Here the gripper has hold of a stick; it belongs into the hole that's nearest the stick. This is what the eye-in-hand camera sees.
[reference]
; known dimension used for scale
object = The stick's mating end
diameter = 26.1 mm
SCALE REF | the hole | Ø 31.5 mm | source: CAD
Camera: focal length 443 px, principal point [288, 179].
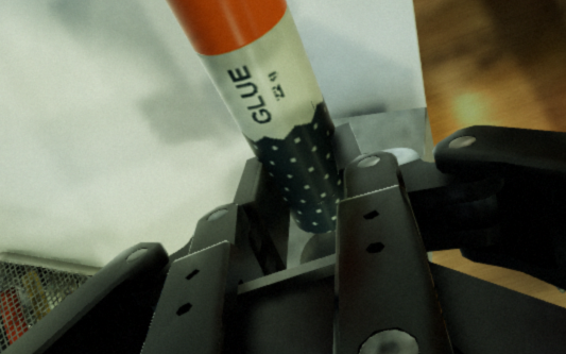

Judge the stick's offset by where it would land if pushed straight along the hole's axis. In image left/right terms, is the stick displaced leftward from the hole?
No
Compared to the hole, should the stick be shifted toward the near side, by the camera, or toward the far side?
Toward the near side, 5 mm.
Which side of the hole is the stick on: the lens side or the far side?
the far side
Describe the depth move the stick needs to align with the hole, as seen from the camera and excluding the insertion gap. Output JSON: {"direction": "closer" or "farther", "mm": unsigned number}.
{"direction": "closer", "mm": 5}
